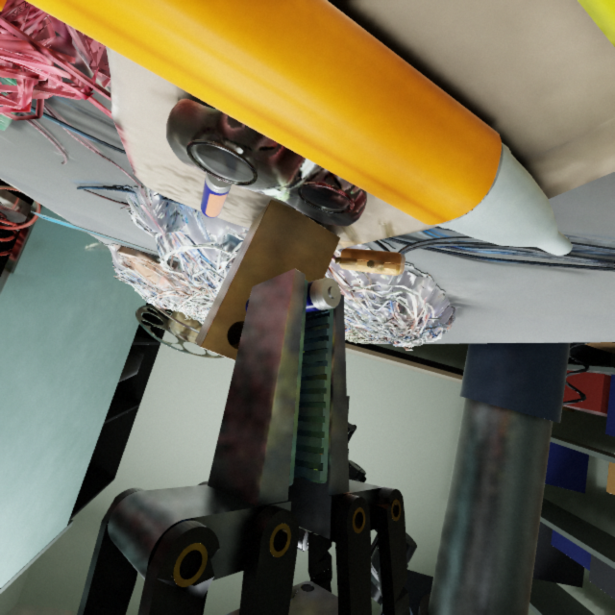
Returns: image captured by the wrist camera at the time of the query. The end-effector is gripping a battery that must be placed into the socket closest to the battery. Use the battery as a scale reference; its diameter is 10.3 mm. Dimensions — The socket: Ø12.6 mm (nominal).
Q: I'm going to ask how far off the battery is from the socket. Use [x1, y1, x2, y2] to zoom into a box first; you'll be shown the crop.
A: [160, 220, 310, 370]
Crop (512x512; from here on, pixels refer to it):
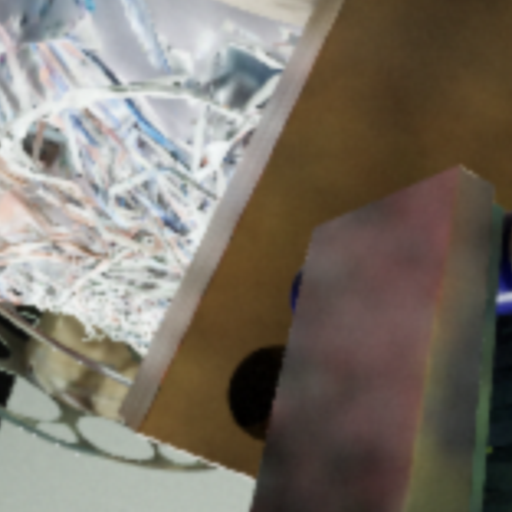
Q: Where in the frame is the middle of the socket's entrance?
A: (277, 394)
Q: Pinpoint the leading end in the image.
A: (322, 300)
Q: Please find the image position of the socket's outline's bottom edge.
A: (277, 443)
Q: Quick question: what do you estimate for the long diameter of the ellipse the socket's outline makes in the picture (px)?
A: 99
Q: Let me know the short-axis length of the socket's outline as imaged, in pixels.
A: 96
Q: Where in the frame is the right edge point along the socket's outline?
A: (325, 393)
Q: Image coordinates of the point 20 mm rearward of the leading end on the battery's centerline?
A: (425, 279)
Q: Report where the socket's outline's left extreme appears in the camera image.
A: (227, 395)
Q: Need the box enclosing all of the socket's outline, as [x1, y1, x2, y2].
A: [228, 345, 325, 443]
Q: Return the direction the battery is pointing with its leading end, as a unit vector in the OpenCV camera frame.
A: [-0.70, 0.12, 0.71]
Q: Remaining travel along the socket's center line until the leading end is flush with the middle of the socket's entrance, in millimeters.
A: Unclear from nearly end-on: roughly 4 to 18 mm. A look from the side would help.
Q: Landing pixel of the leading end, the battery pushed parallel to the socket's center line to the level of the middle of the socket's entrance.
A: (311, 301)
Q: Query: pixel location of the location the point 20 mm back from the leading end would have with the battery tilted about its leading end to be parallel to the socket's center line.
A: (367, 293)
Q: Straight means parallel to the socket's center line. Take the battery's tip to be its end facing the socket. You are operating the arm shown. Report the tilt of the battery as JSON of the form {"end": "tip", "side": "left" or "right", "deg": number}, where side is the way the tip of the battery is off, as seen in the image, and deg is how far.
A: {"end": "tip", "side": "left", "deg": 21}
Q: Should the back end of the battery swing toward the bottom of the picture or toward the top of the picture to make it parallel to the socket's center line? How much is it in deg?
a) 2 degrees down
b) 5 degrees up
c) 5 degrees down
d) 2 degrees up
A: c
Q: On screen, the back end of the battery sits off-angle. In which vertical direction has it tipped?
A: Up
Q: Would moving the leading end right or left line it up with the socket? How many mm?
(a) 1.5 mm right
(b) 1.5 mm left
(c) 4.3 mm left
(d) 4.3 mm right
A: c
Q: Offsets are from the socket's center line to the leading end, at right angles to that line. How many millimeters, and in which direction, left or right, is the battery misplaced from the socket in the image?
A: 4.3 mm, right
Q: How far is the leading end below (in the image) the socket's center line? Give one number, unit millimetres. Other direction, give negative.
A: -11.9
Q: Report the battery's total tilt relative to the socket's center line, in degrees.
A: 22
